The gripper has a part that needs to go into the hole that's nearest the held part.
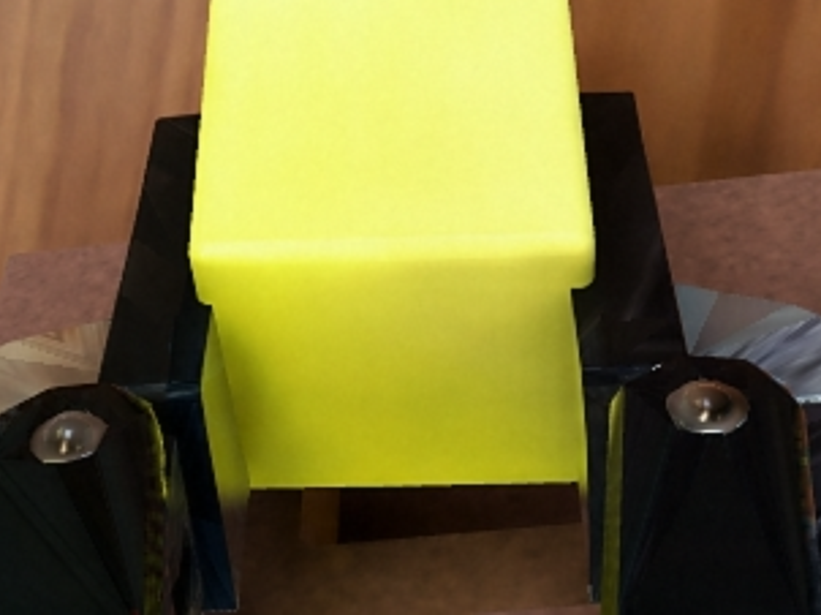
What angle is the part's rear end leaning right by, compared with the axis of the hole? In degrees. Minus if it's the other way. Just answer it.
5

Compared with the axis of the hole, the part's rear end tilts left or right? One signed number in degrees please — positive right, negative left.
5

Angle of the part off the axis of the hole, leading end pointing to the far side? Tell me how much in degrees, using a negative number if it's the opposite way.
11

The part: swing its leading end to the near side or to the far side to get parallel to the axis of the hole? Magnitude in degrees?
near side, 11 degrees

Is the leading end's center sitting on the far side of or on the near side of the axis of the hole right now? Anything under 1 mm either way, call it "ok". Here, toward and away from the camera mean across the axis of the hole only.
near side

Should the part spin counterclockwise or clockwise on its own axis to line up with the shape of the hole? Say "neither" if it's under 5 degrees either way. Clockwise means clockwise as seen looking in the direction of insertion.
neither
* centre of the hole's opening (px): (474, 393)
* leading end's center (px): (408, 339)
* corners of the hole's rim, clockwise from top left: (313, 292), (630, 260), (669, 516), (294, 547)
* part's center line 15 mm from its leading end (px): (401, 222)
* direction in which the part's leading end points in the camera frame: [0.06, 0.76, 0.65]
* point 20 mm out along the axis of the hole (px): (444, 223)
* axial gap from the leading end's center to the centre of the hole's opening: 13.1 mm
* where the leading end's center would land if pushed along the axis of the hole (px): (429, 449)
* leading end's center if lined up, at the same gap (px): (455, 284)
